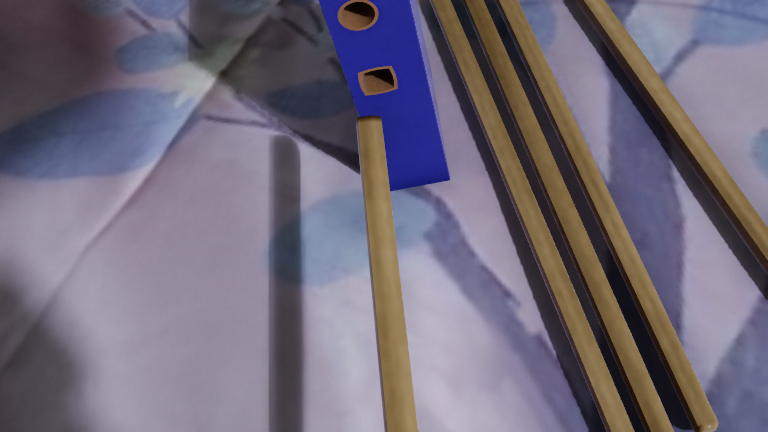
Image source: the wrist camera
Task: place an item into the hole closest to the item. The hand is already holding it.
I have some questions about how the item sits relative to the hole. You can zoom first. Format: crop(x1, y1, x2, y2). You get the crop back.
crop(280, 40, 450, 210)
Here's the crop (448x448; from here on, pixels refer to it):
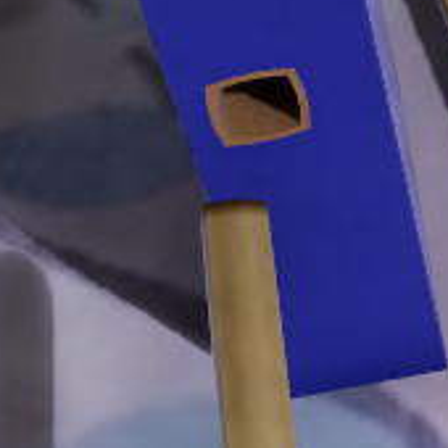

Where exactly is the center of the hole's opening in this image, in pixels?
x=258, y=108

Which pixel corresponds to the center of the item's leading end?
x=234, y=216

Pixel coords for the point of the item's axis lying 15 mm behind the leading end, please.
x=248, y=351

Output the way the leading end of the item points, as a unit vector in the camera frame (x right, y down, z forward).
[-0.09, -0.81, 0.58]

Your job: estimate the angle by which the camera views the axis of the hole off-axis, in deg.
46°

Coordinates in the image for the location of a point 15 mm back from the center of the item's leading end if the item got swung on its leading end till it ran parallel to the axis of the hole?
x=249, y=354

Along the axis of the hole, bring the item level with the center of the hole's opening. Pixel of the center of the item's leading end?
x=225, y=140

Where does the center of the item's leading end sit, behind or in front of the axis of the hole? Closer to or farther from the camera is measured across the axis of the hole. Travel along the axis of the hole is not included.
behind

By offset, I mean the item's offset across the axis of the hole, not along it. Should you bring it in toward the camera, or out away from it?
In toward the camera

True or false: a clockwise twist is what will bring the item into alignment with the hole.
False

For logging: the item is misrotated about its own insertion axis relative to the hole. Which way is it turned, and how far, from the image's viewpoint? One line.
clockwise 13 degrees

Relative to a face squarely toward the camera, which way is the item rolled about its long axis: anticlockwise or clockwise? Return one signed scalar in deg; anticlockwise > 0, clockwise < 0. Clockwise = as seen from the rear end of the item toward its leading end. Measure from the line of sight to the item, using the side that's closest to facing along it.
-5

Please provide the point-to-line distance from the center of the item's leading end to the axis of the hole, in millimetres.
4.8 mm
